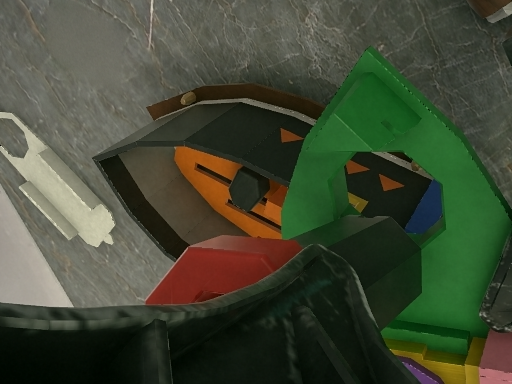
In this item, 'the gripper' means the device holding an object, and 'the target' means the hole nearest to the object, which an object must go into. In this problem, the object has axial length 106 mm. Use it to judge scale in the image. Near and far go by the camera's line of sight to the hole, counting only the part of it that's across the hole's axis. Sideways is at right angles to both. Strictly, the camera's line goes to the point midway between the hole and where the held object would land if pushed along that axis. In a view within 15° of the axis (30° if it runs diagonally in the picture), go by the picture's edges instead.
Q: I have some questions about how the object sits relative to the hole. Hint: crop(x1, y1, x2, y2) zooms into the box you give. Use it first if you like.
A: crop(202, 70, 512, 380)
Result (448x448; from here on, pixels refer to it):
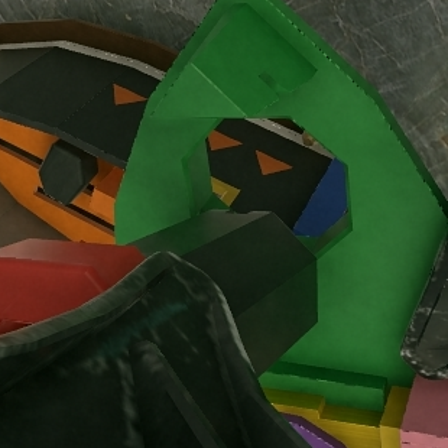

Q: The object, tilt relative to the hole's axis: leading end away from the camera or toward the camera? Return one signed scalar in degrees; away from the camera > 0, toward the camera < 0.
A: 16

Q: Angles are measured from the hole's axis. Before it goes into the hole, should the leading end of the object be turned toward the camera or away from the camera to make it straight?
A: toward

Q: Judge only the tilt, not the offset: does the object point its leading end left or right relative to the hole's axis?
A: right

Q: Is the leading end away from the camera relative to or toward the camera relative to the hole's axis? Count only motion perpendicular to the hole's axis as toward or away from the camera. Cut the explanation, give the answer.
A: away
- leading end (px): [248, 280]
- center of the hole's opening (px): [264, 194]
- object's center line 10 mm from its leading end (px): [235, 289]
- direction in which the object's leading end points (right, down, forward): [0.52, -0.13, 0.85]
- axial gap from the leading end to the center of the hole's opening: 12.7 mm
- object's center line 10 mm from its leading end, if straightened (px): [236, 300]
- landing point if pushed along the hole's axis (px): [262, 257]
